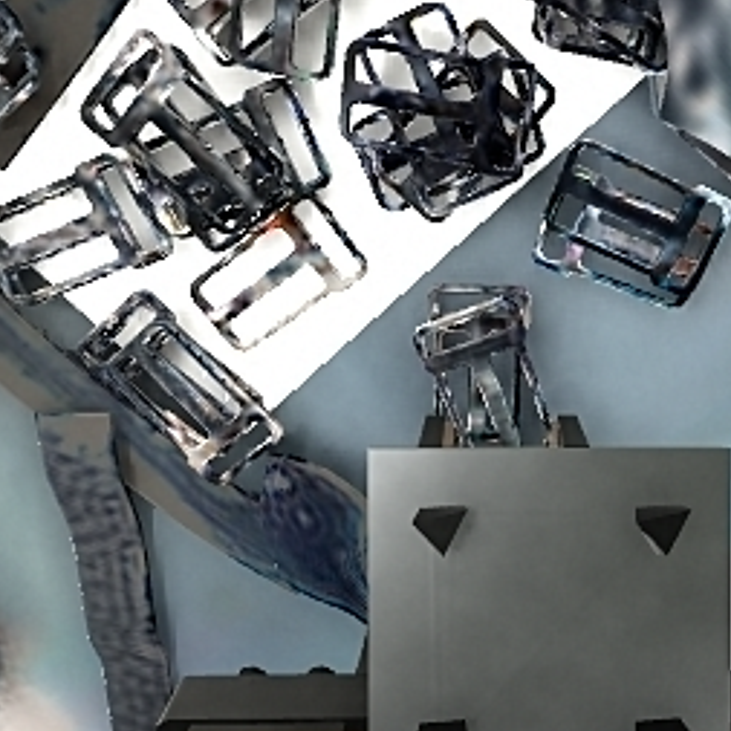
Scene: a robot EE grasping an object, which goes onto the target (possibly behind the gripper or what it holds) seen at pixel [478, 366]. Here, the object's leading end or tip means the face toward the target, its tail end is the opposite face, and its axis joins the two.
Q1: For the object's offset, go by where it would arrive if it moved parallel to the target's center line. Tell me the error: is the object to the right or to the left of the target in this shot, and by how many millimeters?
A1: To the right, 2.6 millimeters
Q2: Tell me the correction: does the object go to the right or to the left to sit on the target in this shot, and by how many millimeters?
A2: To the left, 2.6 millimeters
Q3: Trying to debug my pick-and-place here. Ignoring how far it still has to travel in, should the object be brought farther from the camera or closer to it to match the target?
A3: Closer
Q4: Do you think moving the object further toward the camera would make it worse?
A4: No
